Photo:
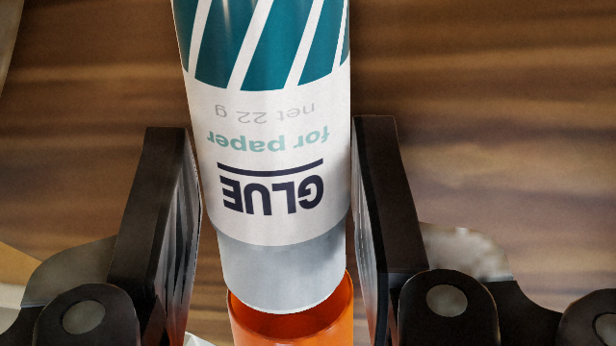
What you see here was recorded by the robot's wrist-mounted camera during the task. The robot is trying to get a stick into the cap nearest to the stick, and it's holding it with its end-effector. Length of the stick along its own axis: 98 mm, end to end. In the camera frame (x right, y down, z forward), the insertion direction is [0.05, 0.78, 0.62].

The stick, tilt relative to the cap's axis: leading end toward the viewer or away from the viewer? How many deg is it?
Toward, 3°
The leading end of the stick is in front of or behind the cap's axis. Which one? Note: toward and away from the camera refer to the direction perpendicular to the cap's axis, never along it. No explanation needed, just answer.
In front
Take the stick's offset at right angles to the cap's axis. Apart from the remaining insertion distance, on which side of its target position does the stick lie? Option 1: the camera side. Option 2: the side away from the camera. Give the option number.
1
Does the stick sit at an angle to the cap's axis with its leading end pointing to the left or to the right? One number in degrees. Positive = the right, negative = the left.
0
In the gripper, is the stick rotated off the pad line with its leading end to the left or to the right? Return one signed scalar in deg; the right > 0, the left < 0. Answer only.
1
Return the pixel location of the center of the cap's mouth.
[289, 290]
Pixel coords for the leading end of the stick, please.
[285, 275]
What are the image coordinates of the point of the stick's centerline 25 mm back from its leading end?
[276, 174]
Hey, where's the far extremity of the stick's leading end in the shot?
[281, 238]
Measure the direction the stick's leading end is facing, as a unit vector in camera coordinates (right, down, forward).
[0.05, 0.82, 0.58]
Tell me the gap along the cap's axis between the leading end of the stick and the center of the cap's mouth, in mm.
8.7 mm
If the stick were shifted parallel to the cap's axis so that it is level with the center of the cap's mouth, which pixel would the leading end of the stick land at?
[288, 303]
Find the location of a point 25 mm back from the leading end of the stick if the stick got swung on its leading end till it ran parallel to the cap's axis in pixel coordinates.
[275, 179]
